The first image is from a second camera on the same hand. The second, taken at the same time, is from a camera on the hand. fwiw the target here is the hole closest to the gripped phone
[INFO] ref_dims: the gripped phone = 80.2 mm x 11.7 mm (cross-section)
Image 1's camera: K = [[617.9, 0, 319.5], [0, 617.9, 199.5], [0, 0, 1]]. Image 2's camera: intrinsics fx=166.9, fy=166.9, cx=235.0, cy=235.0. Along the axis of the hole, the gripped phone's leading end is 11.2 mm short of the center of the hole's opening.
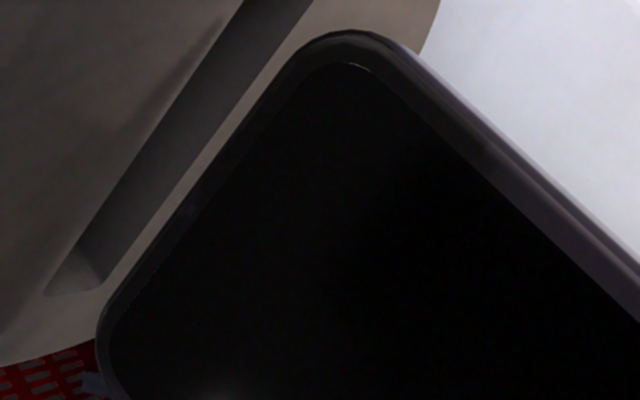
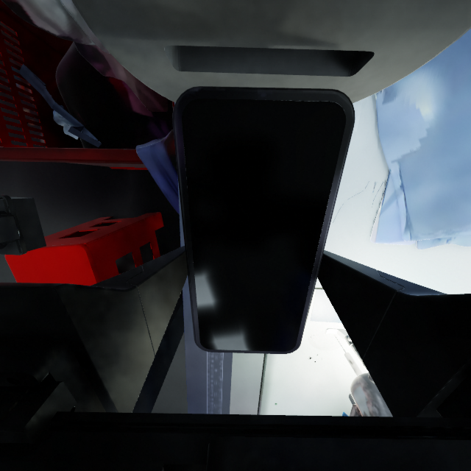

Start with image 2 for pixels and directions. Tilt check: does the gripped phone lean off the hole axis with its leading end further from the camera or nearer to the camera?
Nearer
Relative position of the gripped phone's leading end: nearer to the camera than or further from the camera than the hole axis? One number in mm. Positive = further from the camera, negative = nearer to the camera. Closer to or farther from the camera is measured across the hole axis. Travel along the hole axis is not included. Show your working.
Image 2: leading end at [264, 91], hole at [266, 62]
Image 1: leading end at [203, 190], hole at [176, 144]
Let g be the gap along the axis, d the offset away from image 2's camera, and s the offset to the right in image 2
s ≈ -0.1 mm
In image 2 it looks 8.7 mm out along the axis: 0.86 g + 0.51 d = 8.7
In image 1 it looks -1.1 mm across the axis (right is positive): 0.6 d + 0.8 s = -1.1
Solving: g = 11.1 mm, d = -1.7 mm
Answer: -1.7
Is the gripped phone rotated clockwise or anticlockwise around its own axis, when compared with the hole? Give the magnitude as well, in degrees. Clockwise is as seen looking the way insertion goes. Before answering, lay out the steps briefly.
Across its leading end, its midline runs from [188, 89] to [340, 92]
Matched to the hole, that would run from [188, 90] to [340, 92]
So it's rolled about 1° clockwise
Answer: 1 deg clockwise
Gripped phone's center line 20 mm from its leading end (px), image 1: [278, 275]
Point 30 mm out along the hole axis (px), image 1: [273, 271]
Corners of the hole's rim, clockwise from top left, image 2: [161, 45], [378, 51], [353, 76], [175, 71]
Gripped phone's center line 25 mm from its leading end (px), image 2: [259, 155]
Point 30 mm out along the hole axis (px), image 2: [260, 140]
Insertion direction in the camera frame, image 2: [0.04, -0.96, -0.26]
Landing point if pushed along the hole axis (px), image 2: [266, 59]
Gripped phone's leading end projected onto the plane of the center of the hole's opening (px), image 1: [169, 145]
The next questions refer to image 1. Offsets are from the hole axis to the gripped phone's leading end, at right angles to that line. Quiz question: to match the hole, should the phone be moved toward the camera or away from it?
Away from it
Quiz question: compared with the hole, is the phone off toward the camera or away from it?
Toward it
